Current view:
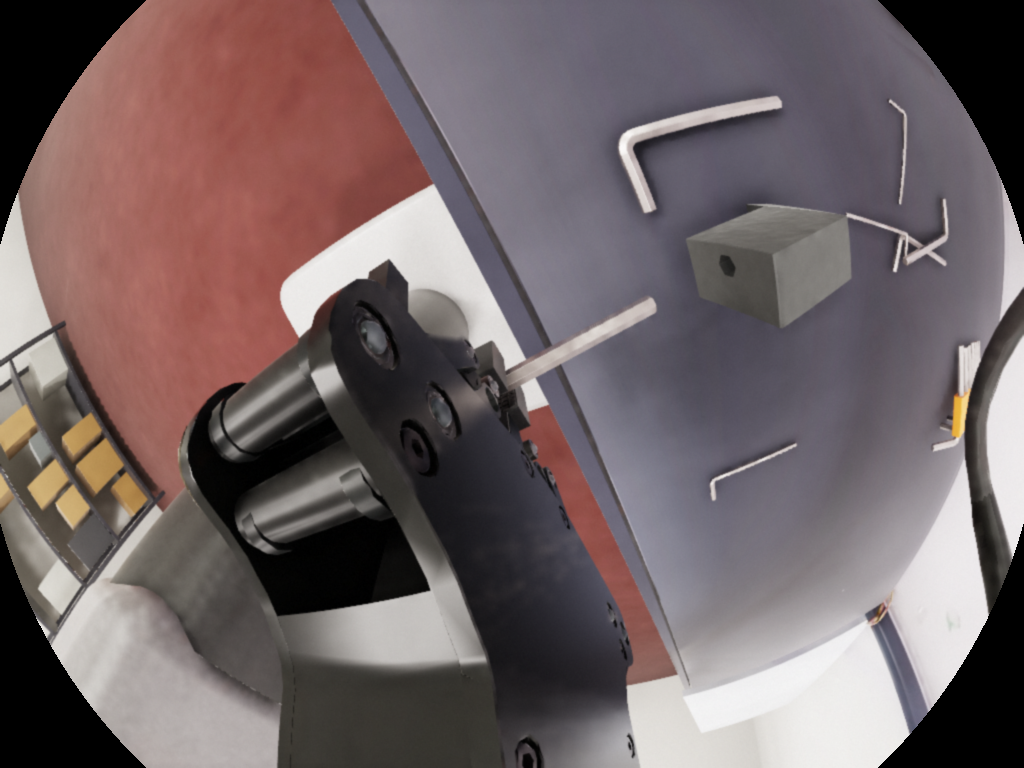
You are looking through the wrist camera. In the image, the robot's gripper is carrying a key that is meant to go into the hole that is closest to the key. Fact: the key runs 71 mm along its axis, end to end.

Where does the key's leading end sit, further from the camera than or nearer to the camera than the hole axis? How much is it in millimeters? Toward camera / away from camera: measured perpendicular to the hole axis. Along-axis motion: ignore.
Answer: Further, 4.1 mm
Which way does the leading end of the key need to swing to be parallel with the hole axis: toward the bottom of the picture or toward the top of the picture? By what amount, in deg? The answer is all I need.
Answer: Down, 1 degree
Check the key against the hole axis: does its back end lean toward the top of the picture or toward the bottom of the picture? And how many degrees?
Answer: Down, 1 degree
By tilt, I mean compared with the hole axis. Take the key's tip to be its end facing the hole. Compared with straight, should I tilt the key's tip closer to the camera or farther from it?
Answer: Farther from the camera.
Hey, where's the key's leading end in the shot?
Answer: x=652, y=303
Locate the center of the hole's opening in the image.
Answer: x=727, y=265
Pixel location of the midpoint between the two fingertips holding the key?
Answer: x=479, y=377
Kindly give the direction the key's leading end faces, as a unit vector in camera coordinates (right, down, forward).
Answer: [0.88, -0.47, -0.08]
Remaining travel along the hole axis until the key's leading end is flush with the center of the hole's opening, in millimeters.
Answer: 26.7 mm
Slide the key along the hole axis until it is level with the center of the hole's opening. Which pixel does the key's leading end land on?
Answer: x=719, y=269
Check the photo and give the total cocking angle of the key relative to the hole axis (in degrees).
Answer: 5 degrees
